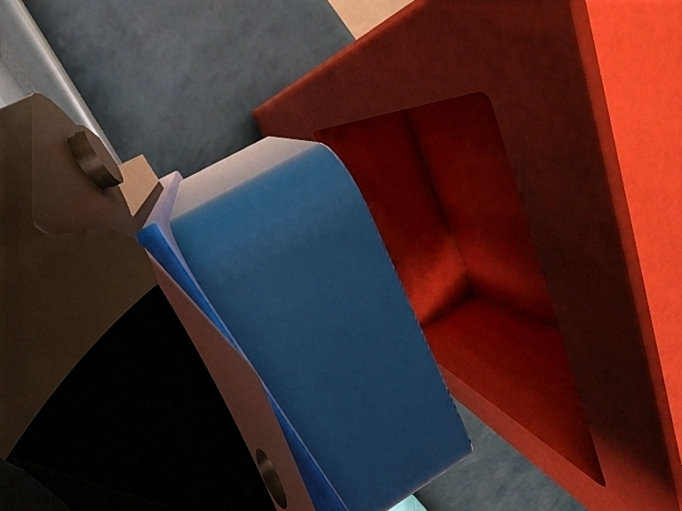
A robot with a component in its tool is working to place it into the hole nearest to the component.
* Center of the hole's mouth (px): (427, 272)
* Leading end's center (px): (355, 273)
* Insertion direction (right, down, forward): [0.84, -0.49, 0.22]
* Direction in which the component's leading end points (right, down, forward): [0.86, -0.49, 0.14]
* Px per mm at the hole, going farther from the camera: 1.8
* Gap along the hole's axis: 12 mm
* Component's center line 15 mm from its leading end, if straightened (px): (292, 311)
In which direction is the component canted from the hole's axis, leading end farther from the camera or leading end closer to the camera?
Closer
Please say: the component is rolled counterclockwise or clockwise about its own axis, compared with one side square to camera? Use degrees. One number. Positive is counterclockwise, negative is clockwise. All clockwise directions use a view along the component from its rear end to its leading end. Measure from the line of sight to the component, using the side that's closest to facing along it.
-26
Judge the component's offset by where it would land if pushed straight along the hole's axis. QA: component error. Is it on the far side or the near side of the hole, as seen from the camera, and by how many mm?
Far side, 4 mm
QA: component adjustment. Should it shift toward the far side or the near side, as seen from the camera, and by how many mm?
Near side, 4 mm
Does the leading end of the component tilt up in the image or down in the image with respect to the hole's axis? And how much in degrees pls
1 degree down
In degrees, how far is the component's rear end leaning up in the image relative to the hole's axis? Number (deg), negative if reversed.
1
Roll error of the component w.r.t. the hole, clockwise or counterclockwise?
Clockwise
